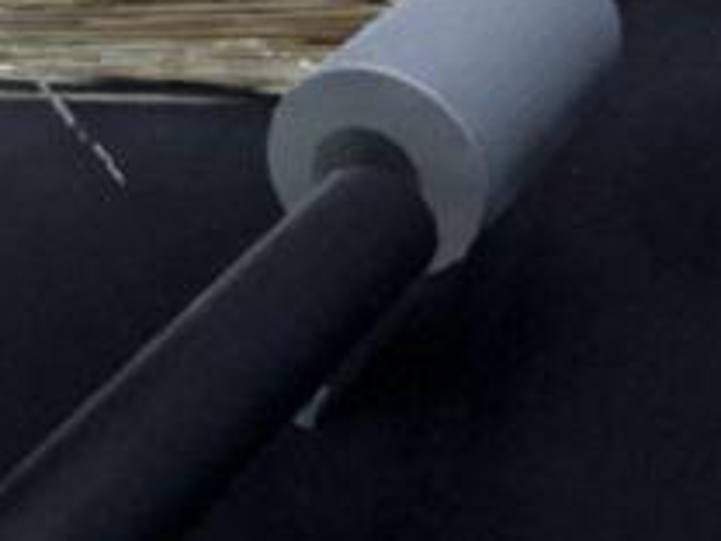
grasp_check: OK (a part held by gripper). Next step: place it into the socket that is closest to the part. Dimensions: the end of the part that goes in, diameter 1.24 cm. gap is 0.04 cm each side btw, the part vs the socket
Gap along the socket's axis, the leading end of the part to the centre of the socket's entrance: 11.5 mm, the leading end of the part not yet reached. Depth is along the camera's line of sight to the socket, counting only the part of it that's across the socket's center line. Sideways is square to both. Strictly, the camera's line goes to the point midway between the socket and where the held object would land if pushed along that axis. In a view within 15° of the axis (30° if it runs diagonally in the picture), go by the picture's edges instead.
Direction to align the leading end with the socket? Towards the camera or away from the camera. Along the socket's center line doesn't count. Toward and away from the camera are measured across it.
Away

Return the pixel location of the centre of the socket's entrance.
(364, 182)

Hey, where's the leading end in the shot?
(373, 226)

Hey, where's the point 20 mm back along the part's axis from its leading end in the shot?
(238, 362)

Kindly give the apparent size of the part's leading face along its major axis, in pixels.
136

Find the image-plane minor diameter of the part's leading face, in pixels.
101

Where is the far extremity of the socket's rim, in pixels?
(333, 214)

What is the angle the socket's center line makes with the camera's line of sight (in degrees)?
44

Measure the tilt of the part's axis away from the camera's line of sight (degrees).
46

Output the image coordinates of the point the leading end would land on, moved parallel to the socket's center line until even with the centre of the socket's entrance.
(437, 161)

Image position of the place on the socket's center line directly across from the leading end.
(302, 241)

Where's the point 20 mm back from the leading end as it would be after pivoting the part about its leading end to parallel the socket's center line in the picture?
(238, 362)
